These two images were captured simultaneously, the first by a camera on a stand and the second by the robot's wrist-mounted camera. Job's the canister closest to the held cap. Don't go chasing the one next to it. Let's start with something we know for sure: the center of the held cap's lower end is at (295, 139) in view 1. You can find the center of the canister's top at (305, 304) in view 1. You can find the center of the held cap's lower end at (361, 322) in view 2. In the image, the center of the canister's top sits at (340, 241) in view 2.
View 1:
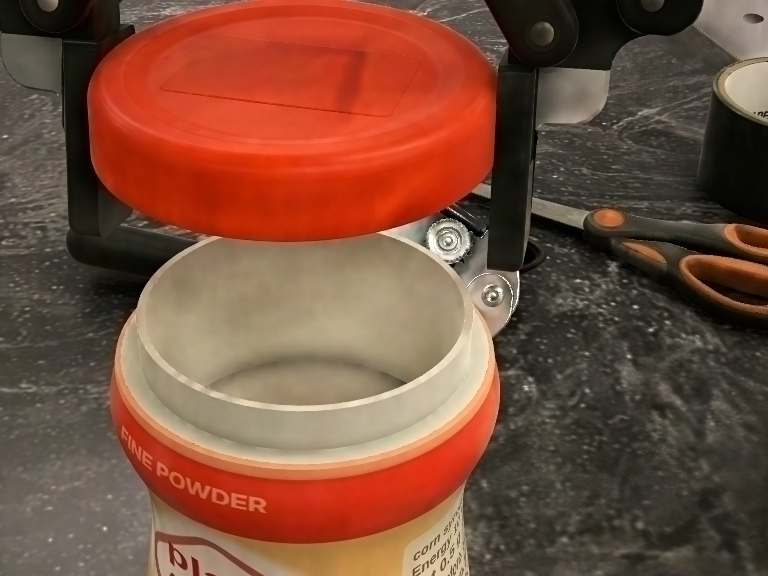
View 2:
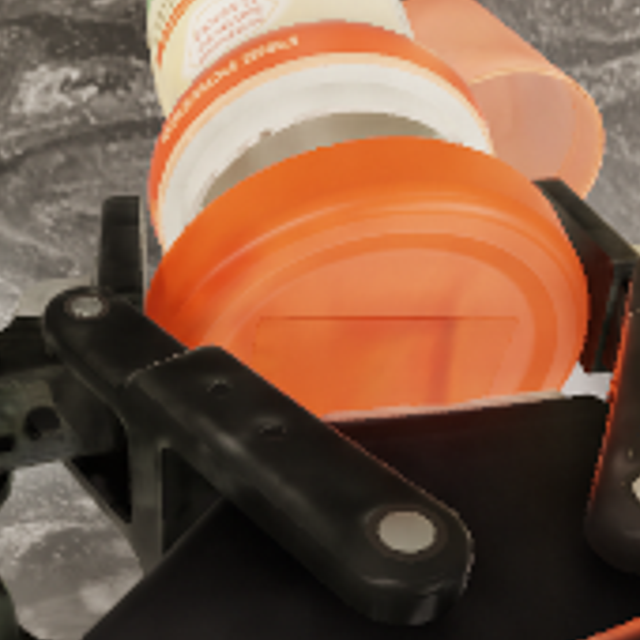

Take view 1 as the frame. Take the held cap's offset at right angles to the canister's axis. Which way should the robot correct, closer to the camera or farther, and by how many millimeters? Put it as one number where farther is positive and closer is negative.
-7.9 mm
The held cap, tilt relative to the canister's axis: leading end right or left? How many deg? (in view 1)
right, 1°
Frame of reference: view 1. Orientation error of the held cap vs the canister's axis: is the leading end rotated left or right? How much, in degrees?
right, 1°
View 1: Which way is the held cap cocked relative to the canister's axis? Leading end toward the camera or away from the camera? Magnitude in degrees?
toward, 1°
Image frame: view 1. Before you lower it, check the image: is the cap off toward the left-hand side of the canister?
Yes
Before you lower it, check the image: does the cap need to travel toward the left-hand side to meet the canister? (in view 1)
No
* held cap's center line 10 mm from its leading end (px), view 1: (294, 88)
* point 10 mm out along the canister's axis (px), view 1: (305, 260)
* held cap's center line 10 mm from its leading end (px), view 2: (373, 364)
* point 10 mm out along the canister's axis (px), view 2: (350, 273)
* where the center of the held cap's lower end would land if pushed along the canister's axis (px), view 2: (328, 213)
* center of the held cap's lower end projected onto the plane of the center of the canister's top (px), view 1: (297, 281)
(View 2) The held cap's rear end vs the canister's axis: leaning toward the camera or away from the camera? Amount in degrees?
toward, 1°
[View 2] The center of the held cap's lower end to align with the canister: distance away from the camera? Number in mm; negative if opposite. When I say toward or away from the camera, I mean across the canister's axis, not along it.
8.0
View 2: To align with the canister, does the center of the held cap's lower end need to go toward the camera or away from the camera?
away
